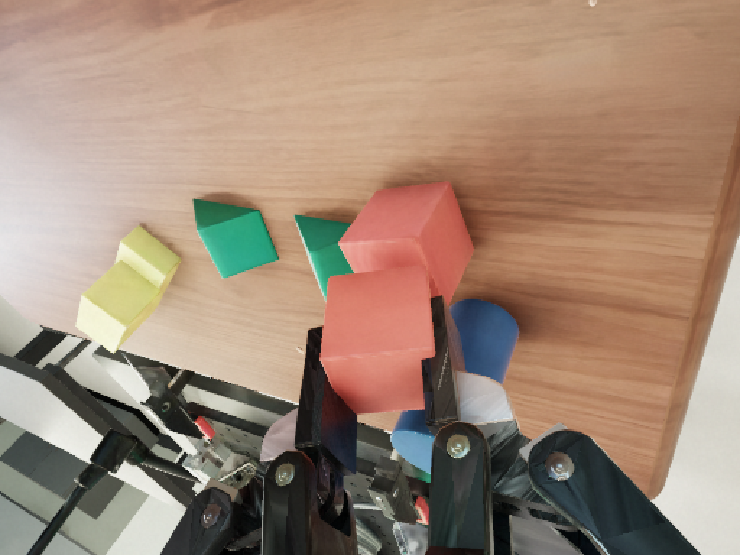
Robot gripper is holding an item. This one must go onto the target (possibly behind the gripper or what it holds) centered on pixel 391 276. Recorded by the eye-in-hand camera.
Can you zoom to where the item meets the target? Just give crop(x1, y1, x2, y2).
crop(240, 190, 520, 470)
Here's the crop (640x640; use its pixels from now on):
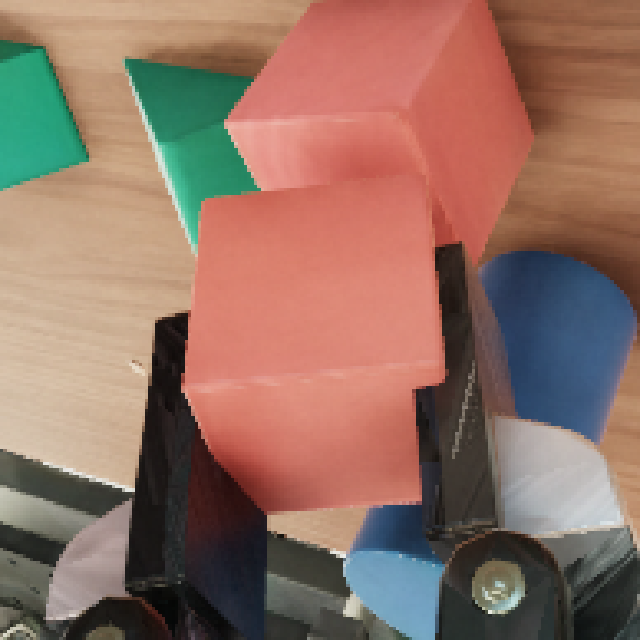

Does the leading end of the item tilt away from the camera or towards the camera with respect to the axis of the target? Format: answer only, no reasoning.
away

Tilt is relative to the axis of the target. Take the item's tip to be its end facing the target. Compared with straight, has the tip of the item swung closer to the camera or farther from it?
farther

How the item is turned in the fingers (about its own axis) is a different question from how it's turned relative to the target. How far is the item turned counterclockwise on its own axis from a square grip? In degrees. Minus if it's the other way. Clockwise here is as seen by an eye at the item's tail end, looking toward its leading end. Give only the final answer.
-12

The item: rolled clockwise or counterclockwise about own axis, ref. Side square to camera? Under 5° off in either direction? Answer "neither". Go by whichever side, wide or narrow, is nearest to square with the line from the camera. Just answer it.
counterclockwise

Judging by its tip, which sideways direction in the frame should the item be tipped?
Right

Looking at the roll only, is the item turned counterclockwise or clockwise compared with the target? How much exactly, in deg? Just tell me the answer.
16° clockwise

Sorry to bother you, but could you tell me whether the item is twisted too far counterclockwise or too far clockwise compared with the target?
Clockwise
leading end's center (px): (329, 258)
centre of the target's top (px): (346, 200)
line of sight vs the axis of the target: 52°
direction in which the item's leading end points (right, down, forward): [0.00, -0.73, 0.69]
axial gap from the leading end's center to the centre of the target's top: 10 mm
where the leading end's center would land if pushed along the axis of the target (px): (358, 207)
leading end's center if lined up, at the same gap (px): (316, 250)
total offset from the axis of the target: 2 mm
